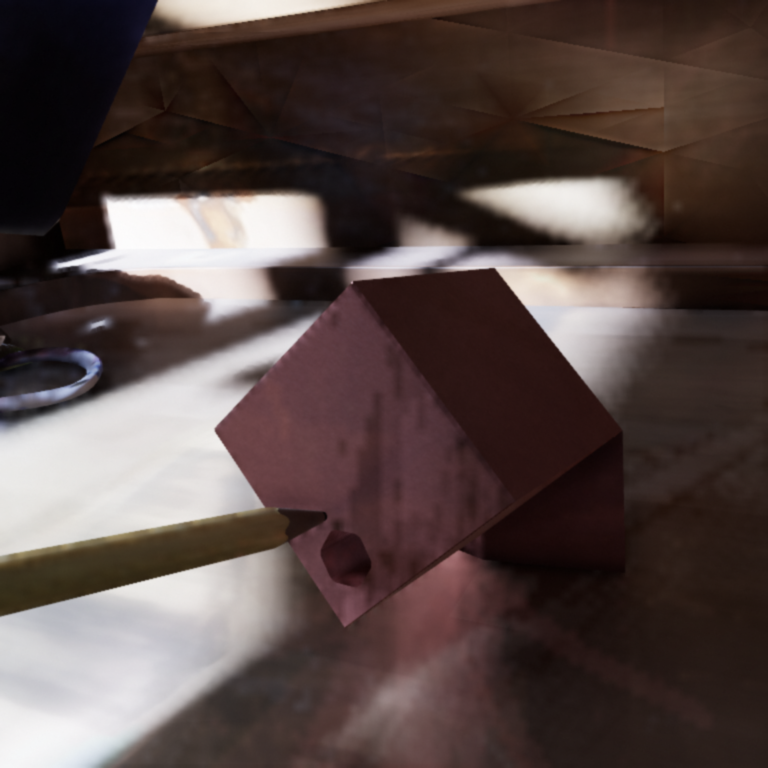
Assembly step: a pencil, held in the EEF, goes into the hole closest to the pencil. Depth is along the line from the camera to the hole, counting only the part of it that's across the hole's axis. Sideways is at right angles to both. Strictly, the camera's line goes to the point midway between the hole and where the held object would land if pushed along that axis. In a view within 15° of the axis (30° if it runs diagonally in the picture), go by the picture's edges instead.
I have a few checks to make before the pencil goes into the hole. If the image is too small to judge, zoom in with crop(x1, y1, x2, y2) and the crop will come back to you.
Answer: crop(140, 390, 420, 670)
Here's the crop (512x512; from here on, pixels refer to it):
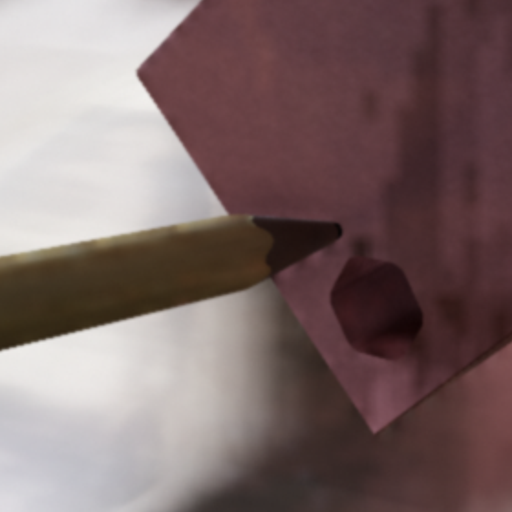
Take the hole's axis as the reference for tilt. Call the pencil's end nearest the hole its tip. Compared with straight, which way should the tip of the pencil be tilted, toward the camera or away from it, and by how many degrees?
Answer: Toward the camera, 4°
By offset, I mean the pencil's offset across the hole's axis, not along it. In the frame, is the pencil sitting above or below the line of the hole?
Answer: Above
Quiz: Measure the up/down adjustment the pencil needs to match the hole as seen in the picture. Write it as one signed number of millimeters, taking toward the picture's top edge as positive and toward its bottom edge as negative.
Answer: -9.1 mm
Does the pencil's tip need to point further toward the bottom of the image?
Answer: No
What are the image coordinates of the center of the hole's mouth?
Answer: (375, 308)
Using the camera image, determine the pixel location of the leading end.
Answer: (337, 230)
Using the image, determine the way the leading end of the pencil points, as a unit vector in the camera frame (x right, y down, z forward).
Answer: [0.52, 0.00, 0.85]
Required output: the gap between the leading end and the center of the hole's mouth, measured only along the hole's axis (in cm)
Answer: 0.16 cm
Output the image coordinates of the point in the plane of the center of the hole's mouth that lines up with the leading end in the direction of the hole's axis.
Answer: (346, 226)
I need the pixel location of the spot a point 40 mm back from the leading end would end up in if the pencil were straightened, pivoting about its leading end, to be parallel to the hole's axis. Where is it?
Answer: (66, 360)
